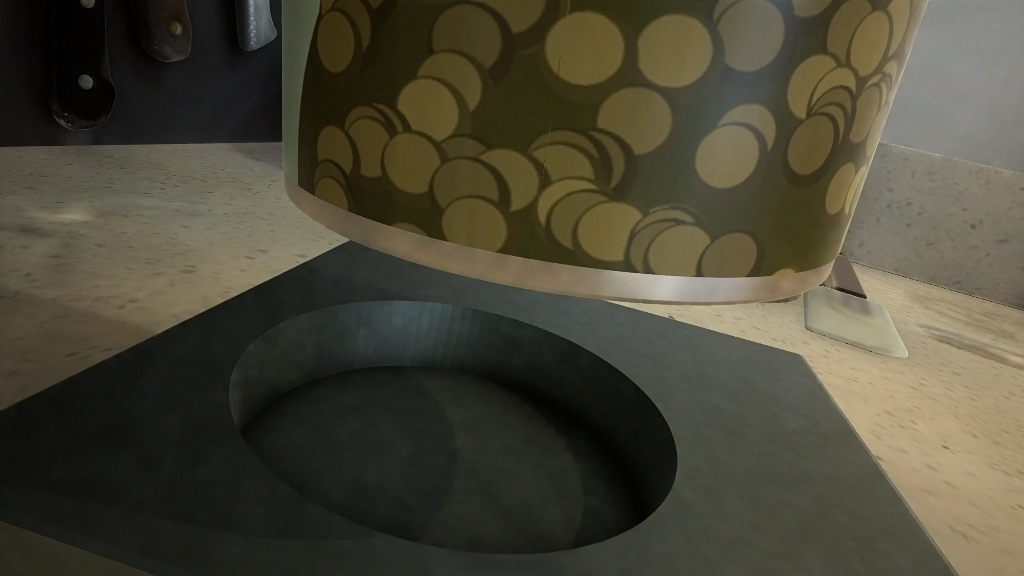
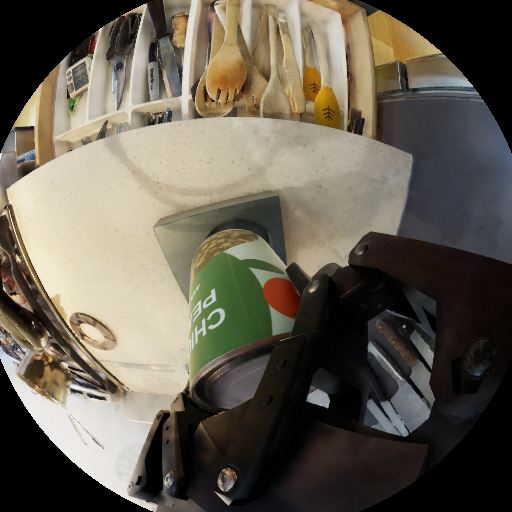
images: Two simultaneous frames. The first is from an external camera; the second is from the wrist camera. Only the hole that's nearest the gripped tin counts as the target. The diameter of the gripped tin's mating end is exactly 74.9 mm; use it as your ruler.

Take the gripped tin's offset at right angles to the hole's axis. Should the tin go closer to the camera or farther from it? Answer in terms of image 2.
Farther
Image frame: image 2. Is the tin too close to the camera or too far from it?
Too close
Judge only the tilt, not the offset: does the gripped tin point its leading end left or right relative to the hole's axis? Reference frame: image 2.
left
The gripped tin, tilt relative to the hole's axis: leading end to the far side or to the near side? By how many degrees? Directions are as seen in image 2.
3° to the far side
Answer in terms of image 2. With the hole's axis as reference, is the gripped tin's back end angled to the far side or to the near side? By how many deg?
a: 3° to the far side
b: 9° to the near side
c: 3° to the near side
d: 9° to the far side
c
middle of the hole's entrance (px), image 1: (465, 388)
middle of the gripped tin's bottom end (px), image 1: (555, 203)
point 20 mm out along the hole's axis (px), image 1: (489, 283)
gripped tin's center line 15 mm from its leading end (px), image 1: (572, 97)
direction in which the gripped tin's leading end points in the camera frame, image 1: [-0.13, 0.92, 0.36]
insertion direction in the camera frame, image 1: [-0.22, 0.92, 0.32]
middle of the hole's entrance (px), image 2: (238, 252)
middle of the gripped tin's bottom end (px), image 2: (233, 268)
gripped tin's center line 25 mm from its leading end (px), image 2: (238, 284)
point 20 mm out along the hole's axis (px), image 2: (241, 261)
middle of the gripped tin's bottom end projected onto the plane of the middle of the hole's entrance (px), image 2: (230, 249)
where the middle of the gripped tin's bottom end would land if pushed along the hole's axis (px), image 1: (501, 414)
